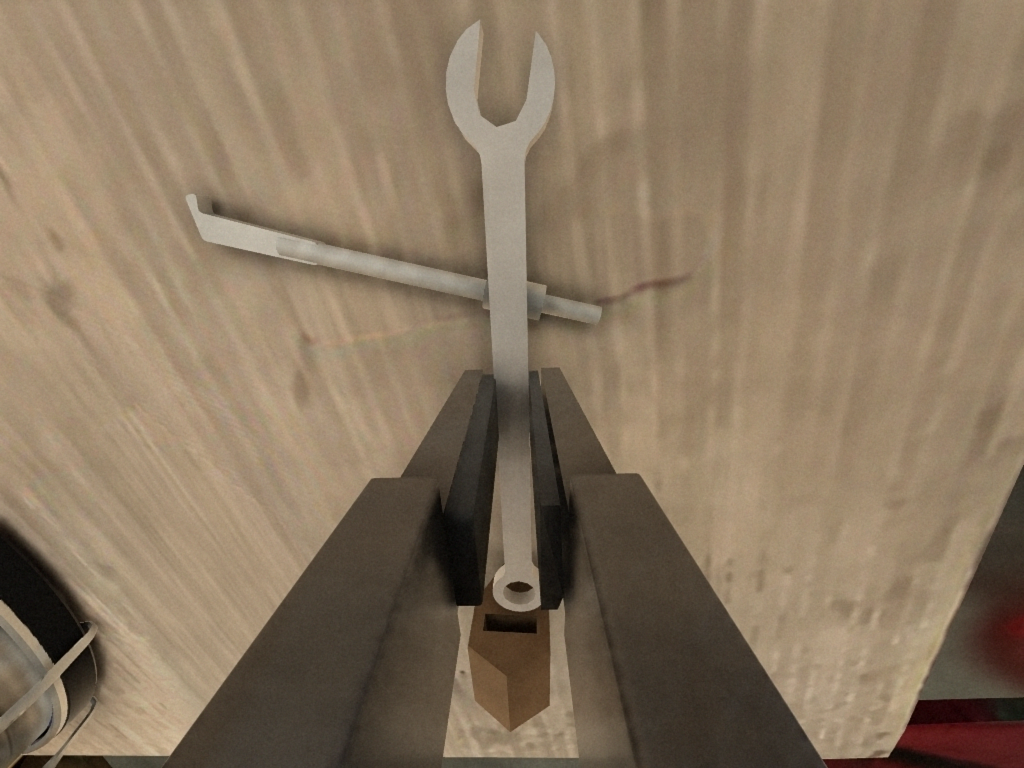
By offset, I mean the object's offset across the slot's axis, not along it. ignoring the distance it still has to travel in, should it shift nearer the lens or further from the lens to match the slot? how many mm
further from the lens, 1.9 mm
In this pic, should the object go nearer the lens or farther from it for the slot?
Farther
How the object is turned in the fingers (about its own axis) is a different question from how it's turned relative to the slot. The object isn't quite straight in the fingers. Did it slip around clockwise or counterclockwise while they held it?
It slipped around clockwise, 2.2 degrees.
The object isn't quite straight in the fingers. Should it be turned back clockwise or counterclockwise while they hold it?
It should be turned back counterclockwise, 2.2 degrees.
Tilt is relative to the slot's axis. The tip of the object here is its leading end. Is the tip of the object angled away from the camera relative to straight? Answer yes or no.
no
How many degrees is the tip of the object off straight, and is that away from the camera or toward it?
1.7°, toward the camera
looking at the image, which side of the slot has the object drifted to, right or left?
right
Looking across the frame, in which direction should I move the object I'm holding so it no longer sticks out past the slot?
To the left.
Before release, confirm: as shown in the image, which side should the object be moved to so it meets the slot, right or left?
Left
